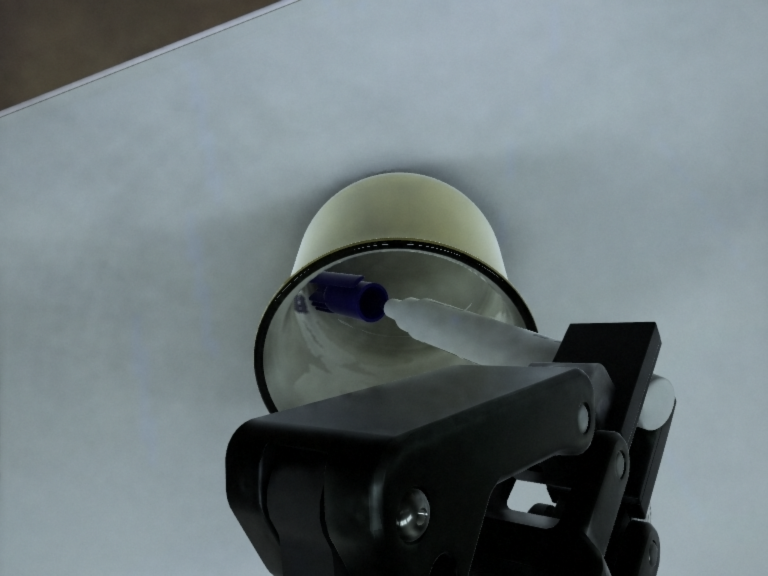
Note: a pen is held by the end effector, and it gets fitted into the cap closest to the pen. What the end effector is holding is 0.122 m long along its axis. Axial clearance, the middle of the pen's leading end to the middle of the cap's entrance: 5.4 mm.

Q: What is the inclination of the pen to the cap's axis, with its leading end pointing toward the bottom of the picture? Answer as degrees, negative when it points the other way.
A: -5

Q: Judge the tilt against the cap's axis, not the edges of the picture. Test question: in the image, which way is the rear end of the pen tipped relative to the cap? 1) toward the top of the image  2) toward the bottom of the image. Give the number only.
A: 2

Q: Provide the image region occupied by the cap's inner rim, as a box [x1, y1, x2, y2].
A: [359, 286, 386, 319]

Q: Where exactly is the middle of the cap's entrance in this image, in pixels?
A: [373, 302]

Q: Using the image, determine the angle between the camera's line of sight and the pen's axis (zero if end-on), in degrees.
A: 33 deg

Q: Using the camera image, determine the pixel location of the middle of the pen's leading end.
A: [381, 304]

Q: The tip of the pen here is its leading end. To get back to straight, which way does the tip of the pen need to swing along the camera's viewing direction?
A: Toward the camera

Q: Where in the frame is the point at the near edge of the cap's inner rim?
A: [359, 300]

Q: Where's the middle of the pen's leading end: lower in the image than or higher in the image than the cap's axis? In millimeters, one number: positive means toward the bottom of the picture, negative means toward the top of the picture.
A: 0

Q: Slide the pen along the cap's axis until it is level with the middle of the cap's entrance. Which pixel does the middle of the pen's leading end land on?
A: [373, 302]

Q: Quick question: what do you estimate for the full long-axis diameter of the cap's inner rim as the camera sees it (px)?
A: 33 px

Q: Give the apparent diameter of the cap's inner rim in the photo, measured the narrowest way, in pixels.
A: 27 px

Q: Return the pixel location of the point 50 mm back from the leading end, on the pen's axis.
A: [461, 333]

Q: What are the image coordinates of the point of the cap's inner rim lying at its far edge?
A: [386, 305]

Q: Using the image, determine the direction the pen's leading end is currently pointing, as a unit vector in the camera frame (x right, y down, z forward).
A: [-0.52, -0.17, 0.84]
